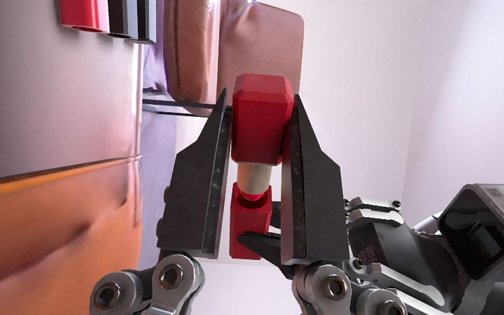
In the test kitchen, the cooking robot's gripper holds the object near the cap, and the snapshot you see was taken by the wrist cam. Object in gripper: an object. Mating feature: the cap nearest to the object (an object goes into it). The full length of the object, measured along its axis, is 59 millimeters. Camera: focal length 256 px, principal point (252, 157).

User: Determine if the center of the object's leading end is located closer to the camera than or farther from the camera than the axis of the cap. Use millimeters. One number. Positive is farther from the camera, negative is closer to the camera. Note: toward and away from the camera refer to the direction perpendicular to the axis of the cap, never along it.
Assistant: -1.9
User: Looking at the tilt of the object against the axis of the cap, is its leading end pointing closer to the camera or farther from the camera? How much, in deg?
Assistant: 1° closer
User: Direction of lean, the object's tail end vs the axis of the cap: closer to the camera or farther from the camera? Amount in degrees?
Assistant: 1° farther
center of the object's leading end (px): (251, 195)
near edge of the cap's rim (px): (250, 209)
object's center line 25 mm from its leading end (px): (255, 157)
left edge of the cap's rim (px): (235, 194)
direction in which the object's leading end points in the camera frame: [-0.07, 0.77, 0.63]
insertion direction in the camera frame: [-0.07, 0.76, 0.64]
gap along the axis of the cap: 2.4 mm
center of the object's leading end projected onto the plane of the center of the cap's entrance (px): (251, 199)
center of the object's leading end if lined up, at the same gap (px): (252, 193)
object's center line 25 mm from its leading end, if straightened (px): (255, 157)
